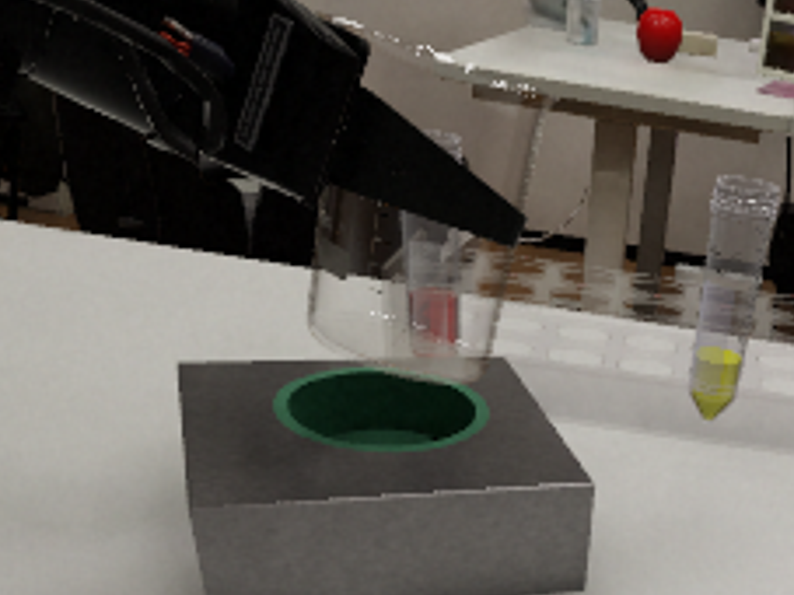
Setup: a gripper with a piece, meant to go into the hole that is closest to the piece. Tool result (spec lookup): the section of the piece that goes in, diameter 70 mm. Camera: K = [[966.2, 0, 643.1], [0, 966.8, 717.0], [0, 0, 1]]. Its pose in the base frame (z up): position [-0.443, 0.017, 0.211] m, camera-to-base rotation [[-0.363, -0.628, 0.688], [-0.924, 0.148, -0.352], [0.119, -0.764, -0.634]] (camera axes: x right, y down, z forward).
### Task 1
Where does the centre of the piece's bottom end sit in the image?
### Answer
(398, 352)
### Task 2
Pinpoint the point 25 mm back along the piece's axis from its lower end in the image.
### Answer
(409, 286)
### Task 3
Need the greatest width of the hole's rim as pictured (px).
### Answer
188
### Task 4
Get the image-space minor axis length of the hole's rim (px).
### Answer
74
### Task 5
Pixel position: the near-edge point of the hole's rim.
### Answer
(384, 446)
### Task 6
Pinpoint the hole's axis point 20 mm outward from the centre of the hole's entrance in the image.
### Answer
(380, 356)
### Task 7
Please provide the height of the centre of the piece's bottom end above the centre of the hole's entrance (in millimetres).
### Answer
20.5
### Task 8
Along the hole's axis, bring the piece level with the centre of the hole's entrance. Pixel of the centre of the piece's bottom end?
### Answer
(400, 403)
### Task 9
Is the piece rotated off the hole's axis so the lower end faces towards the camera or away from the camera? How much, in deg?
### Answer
4° towards
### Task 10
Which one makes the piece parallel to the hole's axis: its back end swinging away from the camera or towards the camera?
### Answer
Towards
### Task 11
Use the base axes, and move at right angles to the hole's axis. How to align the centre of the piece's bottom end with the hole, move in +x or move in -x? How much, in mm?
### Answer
Hard to tell from this view: probably between 8.0 mm -x and 6.0 mm +x. A closer look or another angle would help.
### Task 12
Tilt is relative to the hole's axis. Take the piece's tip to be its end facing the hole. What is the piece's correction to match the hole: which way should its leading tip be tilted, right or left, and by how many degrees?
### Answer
Right, 12 degrees
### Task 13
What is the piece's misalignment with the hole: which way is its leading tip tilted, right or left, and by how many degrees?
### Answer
Left, 12 degrees
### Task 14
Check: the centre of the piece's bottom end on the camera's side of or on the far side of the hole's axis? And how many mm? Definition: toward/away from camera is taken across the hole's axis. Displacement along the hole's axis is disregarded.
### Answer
Can't tell exactly from this view: probably between 2.0 mm to the far side and 17.0 mm to the far side. I'd look again from closer, or from another side.
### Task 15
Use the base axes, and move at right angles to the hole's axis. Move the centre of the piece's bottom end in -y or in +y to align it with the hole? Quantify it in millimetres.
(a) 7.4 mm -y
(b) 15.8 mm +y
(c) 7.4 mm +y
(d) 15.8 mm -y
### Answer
c
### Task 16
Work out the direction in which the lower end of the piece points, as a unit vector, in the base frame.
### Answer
[-0.03, 0.22, -0.98]
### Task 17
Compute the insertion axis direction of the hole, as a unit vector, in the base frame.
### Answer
[0.00, 0.00, -1.00]
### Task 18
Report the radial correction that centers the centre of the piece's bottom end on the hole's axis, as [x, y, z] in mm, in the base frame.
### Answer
[-2.5, 7.4, 0.0]
